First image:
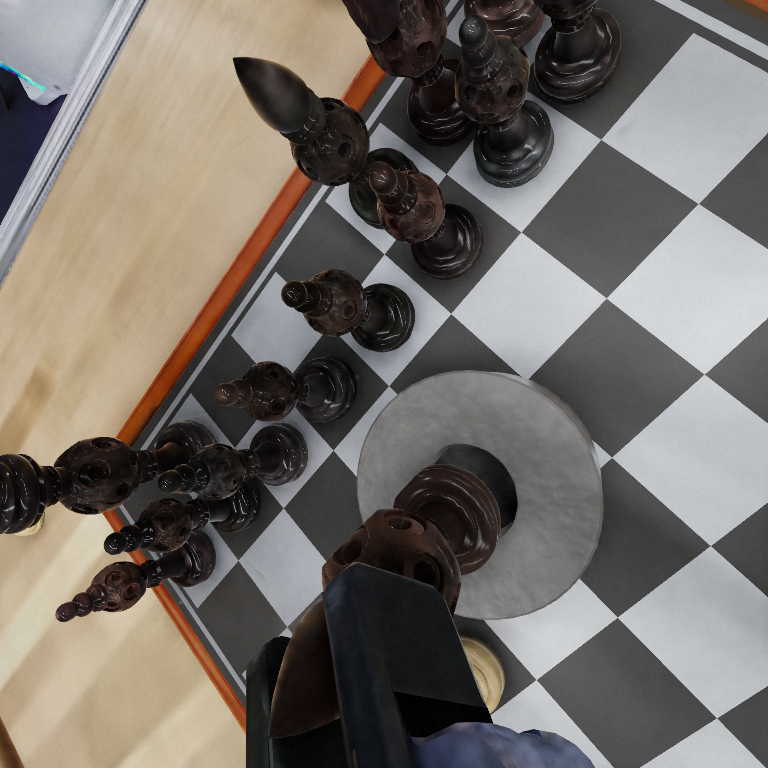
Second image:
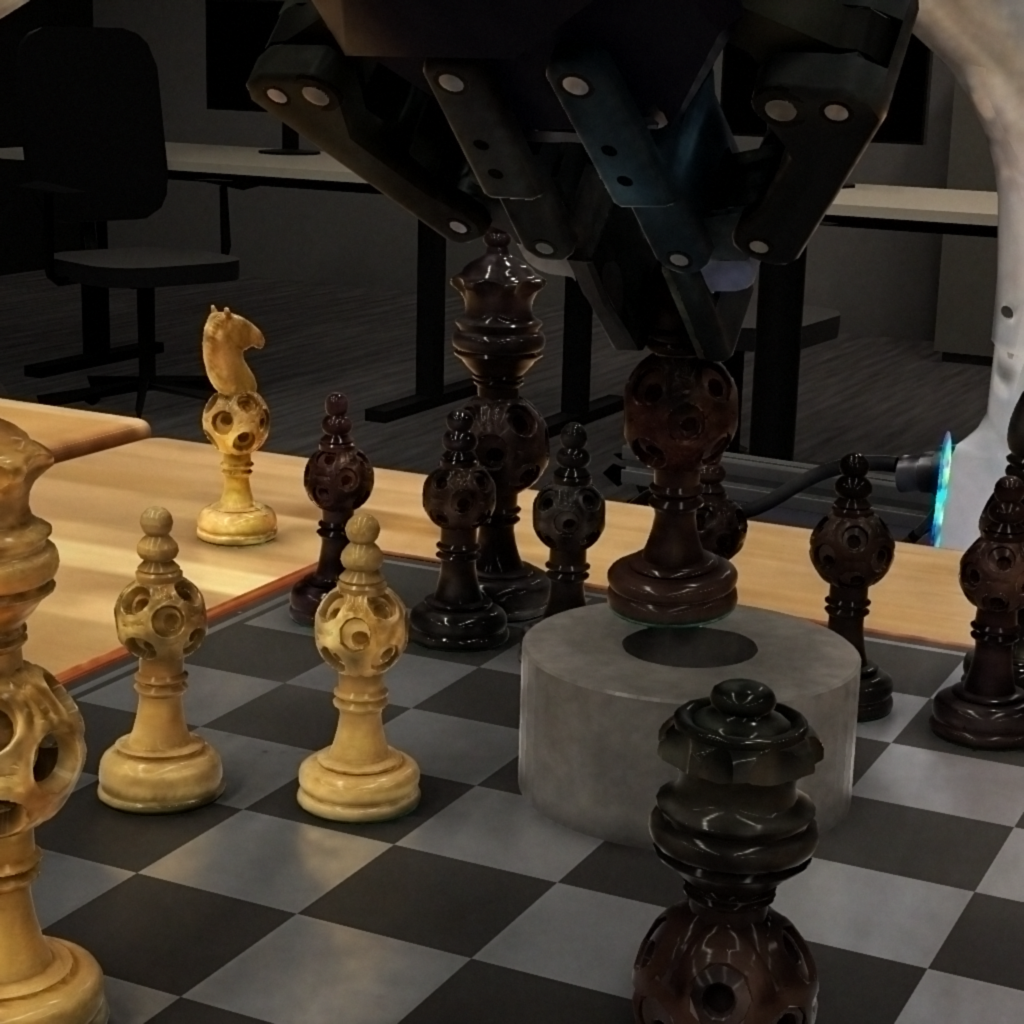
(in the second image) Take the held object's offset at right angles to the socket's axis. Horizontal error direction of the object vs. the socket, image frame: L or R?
L
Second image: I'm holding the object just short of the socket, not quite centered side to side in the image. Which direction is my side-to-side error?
Leftward.
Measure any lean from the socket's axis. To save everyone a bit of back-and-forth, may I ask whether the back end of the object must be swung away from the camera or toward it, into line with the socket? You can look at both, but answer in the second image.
Away
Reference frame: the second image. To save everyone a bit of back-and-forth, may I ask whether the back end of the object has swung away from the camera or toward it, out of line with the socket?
Toward
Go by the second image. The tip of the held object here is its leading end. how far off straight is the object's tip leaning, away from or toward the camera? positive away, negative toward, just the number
+3°
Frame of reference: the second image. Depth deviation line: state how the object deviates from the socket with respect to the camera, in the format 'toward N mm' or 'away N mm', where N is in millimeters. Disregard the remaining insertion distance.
away 0.8 mm
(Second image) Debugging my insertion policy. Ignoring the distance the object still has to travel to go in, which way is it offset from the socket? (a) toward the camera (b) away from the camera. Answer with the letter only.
b
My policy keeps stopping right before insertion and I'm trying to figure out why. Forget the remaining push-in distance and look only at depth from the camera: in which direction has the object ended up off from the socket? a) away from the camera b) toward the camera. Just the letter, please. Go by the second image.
a
